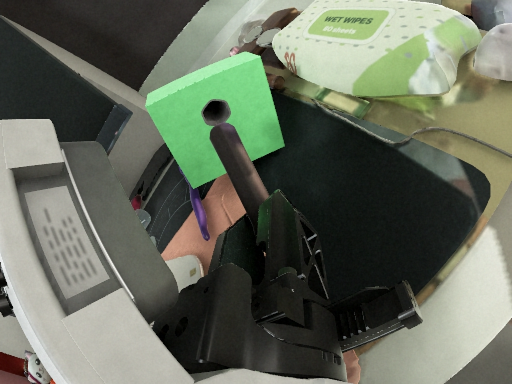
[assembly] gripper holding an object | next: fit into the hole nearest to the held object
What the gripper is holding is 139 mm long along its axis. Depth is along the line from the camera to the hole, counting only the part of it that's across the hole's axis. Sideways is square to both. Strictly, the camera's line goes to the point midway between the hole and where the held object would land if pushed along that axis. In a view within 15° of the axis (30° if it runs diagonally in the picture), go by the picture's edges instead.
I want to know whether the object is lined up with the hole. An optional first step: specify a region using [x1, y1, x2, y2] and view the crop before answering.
[160, 80, 320, 240]
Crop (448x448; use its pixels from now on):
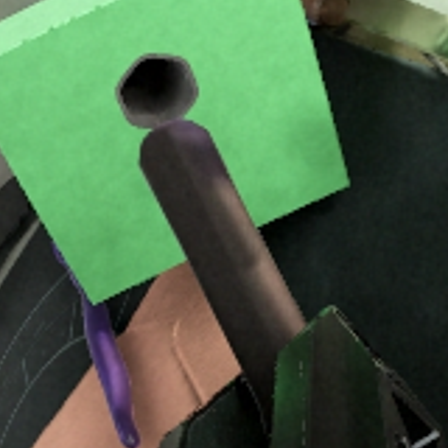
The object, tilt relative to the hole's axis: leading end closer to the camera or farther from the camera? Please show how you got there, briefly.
If it were straight, the object would be seen about 26° from end-on
It's seen about 50° from end-on
Its tail end leans 50 - 26 = 24° farther from the camera, so its leading end points closer to the camera
Answer: Closer
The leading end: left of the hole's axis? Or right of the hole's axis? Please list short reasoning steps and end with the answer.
Leading end at (168, 139), hole at (157, 92)
Gap along the axis ≈ 30.5 mm
Pushed straight in, it lands at (144, 98)
Its miss has a component of 13.9 px left
Scale that way ≈ 3.58 px/mm
Offset = 13.9 / 3.58 = 3.9 mm
Answer: Left
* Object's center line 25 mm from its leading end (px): (207, 216)
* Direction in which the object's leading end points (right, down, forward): [-0.42, -0.82, 0.40]
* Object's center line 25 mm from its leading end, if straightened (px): (194, 184)
